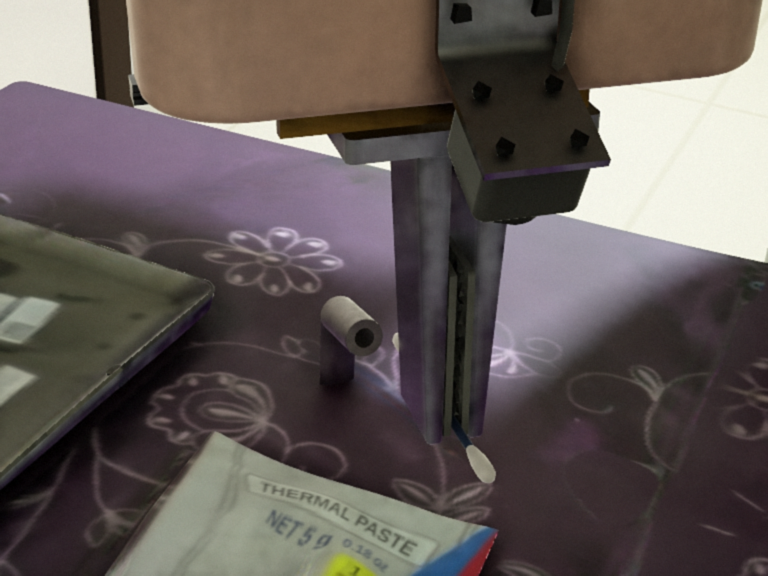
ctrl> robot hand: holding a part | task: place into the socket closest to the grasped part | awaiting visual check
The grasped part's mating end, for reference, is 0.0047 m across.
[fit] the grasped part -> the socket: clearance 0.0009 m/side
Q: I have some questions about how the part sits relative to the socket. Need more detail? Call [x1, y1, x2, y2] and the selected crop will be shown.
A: [330, 260, 440, 370]
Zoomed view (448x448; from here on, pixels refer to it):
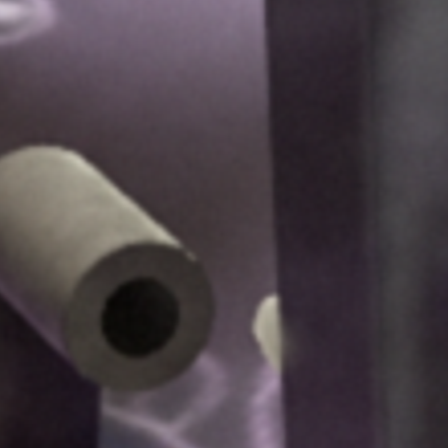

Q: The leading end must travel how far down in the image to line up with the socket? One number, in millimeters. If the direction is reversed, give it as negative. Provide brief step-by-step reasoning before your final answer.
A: Leading end at (272,308), socket at (140,317)
Gap along the axis ≈ 16.6 mm
Pushed straight in, it lands at (194,240)
Its miss has a component of 70.9 px up in the image
Scale that way ≈ 12.48 px/mm
Offset = 70.9 / 12.48 = 5.7 mm
Answer: 5.7

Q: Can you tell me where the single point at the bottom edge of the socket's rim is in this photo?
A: (140,357)

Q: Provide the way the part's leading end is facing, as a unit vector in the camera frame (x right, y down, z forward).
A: [-0.28, -0.41, 0.87]

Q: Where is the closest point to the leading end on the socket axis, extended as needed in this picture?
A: (216,388)
